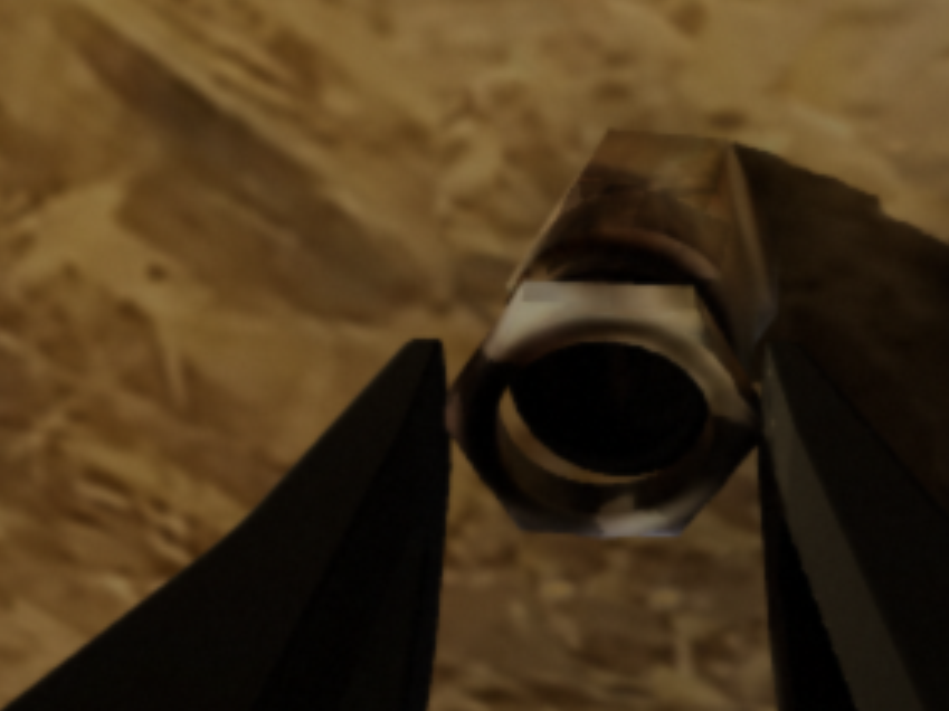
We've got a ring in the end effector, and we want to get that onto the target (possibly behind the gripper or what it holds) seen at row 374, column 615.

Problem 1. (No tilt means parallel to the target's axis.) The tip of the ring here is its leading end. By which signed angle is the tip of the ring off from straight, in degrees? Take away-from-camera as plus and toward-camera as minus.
-10°
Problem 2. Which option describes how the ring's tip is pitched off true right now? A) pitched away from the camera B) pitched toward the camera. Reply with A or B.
B
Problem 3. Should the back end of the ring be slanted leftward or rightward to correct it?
It should be slanted leftward.
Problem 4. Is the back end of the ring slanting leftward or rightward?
It slants rightward.
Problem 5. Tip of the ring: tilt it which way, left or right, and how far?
11° to the right
